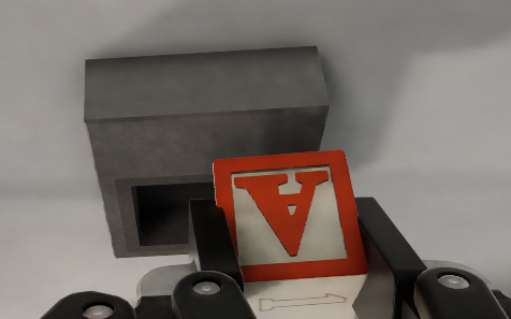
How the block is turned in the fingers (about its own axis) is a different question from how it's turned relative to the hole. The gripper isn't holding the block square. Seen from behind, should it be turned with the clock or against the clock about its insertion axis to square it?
It should be turned with the clock.
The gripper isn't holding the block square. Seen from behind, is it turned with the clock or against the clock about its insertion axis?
It's turned against the clock.
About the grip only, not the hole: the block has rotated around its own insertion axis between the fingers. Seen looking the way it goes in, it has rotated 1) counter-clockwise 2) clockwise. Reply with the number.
1
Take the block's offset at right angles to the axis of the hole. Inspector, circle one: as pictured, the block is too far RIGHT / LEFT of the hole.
Right
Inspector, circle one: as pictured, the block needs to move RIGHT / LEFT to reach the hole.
Left
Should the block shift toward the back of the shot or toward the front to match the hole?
Toward the back
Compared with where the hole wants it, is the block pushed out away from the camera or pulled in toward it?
Pulled in
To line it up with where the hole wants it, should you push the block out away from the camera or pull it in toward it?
Push out
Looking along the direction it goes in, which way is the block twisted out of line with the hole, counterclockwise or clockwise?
It's twisted 4° counterclockwise out of line.
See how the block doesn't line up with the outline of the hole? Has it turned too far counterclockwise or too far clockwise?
counterclockwise
